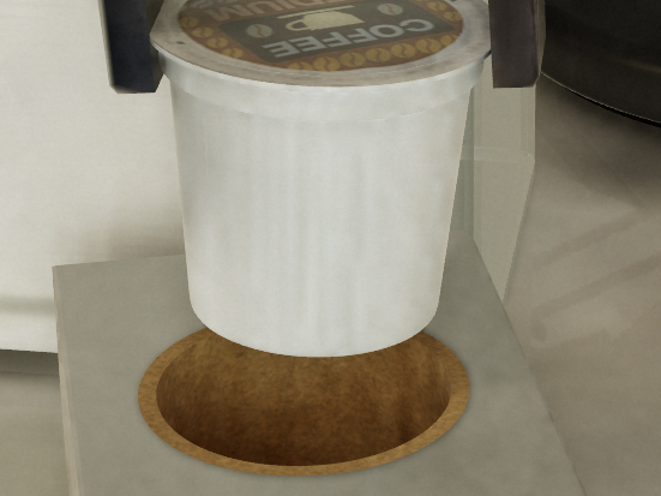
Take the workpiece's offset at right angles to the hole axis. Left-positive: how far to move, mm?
2 mm

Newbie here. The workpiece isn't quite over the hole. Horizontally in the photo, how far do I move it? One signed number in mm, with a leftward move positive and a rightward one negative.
+2 mm

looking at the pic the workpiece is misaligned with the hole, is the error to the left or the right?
to the right

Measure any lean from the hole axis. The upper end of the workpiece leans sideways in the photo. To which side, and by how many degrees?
Right, 3°

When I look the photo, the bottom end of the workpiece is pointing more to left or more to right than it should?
left

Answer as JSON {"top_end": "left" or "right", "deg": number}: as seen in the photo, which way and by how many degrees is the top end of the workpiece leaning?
{"top_end": "right", "deg": 3}

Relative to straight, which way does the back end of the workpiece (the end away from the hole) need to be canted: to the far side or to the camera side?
Camera side

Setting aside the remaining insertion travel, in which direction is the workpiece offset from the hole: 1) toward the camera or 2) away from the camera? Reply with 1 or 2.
2

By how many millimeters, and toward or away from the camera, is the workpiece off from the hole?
9 mm away from the camera.
